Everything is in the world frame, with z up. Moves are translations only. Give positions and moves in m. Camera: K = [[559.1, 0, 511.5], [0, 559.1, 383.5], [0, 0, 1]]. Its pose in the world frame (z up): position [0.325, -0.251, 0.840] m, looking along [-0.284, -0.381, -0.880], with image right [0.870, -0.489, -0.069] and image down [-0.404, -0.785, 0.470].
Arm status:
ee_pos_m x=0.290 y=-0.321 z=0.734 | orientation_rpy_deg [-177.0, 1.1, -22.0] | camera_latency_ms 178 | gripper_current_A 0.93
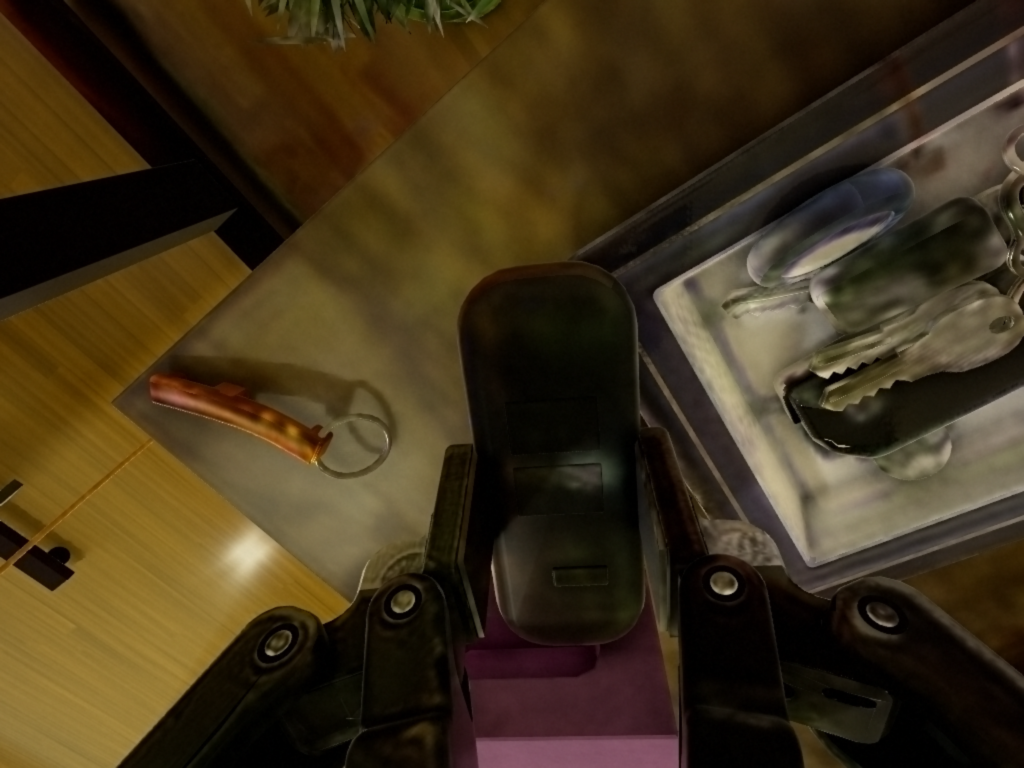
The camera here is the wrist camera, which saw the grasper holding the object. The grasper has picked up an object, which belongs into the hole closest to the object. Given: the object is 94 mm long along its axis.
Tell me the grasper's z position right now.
0.734
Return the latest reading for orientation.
[-177.0, 1.1, -22.0]
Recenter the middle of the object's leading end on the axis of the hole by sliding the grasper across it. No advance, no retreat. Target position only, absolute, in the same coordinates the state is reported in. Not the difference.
x=0.277 y=-0.316 z=0.735
